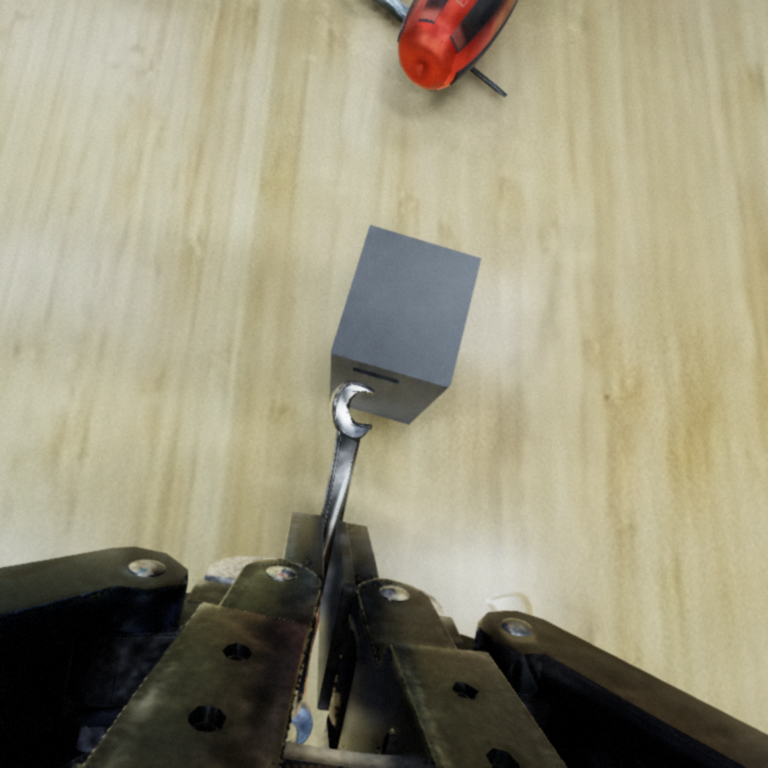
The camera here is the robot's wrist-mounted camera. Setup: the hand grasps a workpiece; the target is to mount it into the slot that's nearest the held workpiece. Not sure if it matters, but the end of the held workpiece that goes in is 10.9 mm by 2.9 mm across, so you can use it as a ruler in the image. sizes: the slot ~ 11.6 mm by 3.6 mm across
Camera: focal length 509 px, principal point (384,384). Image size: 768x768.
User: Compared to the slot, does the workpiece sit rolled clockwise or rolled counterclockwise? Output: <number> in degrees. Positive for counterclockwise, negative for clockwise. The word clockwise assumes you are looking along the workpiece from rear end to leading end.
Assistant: -16.0
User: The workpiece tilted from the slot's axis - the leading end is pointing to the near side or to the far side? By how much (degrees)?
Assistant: Near side, 14.7 degrees
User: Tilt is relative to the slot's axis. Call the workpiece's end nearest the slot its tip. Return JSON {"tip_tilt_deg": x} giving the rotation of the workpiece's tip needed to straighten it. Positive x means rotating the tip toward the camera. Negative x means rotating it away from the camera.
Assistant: {"tip_tilt_deg": -14.7}
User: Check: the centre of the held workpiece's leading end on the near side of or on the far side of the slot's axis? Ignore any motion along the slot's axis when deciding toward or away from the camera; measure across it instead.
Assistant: Near side
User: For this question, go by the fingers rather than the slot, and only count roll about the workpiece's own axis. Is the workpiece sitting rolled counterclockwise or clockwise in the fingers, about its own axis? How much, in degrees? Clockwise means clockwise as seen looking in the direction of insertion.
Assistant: Clockwise, 12.1 degrees
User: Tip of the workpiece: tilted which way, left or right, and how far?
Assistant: 4.0° to the left
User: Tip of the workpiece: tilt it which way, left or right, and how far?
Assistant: 4.0° to the right
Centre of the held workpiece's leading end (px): (359,381)
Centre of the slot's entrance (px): (376,375)
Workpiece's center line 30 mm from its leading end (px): (332,507)
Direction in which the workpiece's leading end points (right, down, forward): [0.21, -0.98, -0.01]
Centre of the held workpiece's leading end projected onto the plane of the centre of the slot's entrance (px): (363,368)
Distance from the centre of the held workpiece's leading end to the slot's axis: 4.8 mm
